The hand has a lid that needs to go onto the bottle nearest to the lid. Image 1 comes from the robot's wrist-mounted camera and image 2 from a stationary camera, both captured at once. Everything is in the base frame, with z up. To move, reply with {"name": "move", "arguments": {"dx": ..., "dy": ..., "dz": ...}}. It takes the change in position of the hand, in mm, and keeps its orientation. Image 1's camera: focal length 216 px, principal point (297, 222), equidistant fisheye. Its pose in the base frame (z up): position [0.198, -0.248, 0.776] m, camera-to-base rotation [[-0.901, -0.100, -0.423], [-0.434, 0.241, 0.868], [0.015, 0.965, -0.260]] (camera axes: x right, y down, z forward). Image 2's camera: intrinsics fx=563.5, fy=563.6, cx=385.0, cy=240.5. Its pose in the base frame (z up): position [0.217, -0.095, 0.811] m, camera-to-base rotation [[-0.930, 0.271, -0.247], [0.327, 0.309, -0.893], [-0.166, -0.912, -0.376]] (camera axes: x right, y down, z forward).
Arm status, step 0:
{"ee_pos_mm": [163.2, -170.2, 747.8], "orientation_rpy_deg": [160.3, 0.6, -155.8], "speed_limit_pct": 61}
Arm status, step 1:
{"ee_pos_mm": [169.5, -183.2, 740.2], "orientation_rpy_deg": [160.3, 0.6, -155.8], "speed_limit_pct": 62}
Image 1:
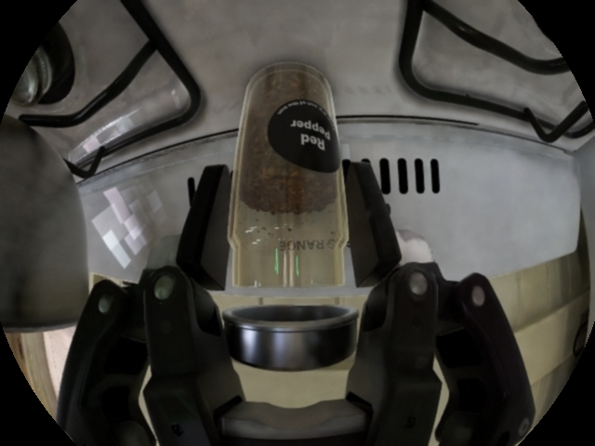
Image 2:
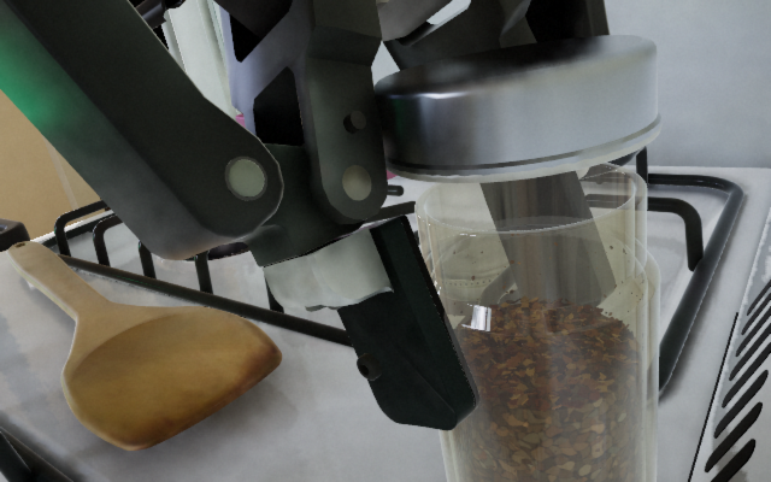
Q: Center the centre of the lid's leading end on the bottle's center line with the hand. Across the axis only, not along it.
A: {"name": "move", "arguments": {"dx": -0.3, "dy": 2.0, "dz": 0.0}}
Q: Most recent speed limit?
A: 62%
